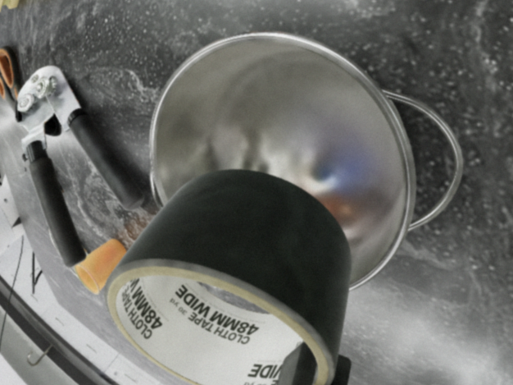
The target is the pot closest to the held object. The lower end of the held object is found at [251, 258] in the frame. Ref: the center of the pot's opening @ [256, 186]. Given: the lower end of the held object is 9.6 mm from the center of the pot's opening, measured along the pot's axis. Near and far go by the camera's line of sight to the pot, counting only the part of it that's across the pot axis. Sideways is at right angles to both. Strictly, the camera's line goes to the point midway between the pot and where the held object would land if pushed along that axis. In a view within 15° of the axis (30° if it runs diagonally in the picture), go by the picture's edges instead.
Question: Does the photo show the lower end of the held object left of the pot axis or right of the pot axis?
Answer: Right
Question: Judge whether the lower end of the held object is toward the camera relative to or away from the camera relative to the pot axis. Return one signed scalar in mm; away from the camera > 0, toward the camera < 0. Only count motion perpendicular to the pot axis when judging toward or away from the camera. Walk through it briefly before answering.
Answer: Leading end at [251, 258], pot at [256, 186]
Gap along the axis ≈ 9.6 mm
Pushed straight in, it lands at [261, 247]
Its miss has a component of 39.5 px away from the camera
Scale that way ≈ 1.73 px/mm
Offset = 39.5 / 1.73 = 22.8 mm
Answer: +22.8
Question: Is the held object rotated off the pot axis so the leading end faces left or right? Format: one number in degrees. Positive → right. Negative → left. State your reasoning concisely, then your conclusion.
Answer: Leading end at [251, 258]
30 mm back along its center line: [227, 312]
If it were straight, that would be at [213, 304]
The difference has a component of 15.3 px right
At about 2.61 px/mm, that's 15.3 / 2.61 = 5.9 mm
Its back end leans asin(5.9 / 30) = 11° that way, so its leading end points left
Answer: -11
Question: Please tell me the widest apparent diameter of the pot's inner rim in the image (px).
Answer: 274 px
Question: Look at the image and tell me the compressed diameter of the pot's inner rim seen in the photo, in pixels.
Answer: 231 px
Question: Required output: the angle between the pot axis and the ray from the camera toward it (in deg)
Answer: 38°
